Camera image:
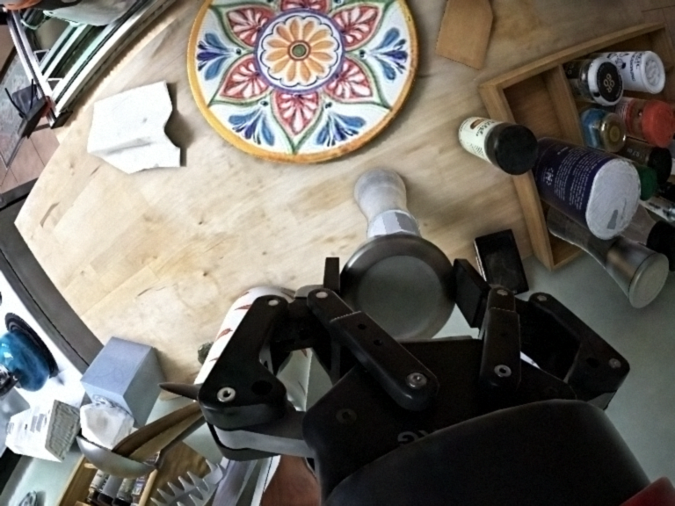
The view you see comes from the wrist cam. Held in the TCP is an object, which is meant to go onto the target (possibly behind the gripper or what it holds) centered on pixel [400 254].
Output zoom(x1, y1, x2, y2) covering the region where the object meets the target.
zoom(270, 140, 480, 350)
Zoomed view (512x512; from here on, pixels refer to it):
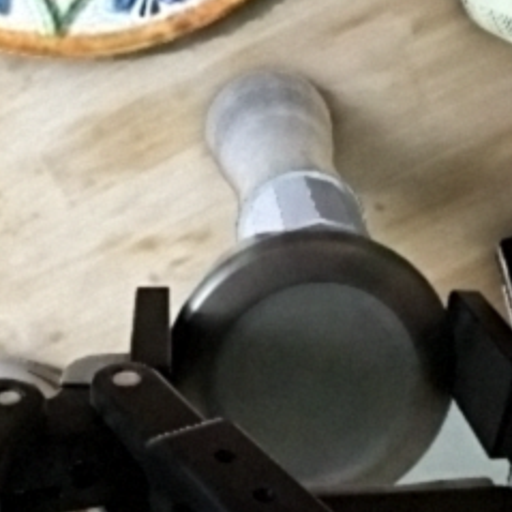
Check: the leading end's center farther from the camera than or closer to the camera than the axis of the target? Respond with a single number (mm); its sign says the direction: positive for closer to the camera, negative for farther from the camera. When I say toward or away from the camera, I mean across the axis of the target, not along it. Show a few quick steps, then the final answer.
Leading end at (277, 312), target at (317, 280)
Gap along the axis ≈ 22.7 mm
Pushed straight on, it lands at (270, 276)
Its miss has a component of 15.7 px closer to the camera
Scale that way ≈ 2.8 px/mm
Offset = 15.7 / 2.8 = 5.6 mm
Answer: +5.6
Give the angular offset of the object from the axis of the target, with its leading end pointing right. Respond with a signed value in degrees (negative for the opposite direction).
-5
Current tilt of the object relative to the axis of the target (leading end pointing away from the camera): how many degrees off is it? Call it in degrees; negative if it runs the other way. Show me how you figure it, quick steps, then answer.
If it were straight, the object would be seen about 30° from end-on
It's seen about 16° from end-on
Its back end leans 30 - 16 = 14° closer to the camera, so its leading end points farther from the camera
Answer: +14
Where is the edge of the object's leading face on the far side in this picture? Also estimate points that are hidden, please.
(299, 387)
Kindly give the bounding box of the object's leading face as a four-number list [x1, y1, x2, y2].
[194, 230, 358, 391]
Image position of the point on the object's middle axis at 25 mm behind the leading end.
(290, 336)
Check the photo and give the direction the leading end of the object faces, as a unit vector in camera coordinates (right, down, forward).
[0.01, -0.20, 0.98]
